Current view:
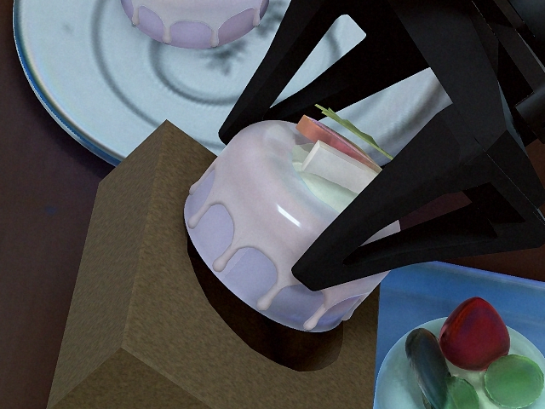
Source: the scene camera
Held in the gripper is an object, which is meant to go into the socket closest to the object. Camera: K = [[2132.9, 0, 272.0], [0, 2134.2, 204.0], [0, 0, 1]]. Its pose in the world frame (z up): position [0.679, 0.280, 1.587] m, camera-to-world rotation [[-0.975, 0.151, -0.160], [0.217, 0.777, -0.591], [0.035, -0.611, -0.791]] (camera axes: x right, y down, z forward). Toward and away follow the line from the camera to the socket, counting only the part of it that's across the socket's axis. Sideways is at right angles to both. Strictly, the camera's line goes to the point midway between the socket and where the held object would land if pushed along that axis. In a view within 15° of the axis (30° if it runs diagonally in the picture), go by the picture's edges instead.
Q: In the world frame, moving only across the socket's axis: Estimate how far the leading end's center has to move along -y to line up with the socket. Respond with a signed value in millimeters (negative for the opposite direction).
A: -7.0
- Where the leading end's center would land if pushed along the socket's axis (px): [256, 265]
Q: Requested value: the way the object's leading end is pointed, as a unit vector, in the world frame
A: [0.59, 0.13, -0.80]
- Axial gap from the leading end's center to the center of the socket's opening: 4.9 mm
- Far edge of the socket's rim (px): [306, 249]
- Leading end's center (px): [265, 257]
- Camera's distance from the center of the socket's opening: 71.5 cm
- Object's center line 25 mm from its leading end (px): [309, 206]
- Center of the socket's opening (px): [266, 284]
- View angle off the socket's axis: 58°
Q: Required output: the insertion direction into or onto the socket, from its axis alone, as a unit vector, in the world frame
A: [0.64, 0.00, -0.77]
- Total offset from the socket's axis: 7.5 mm
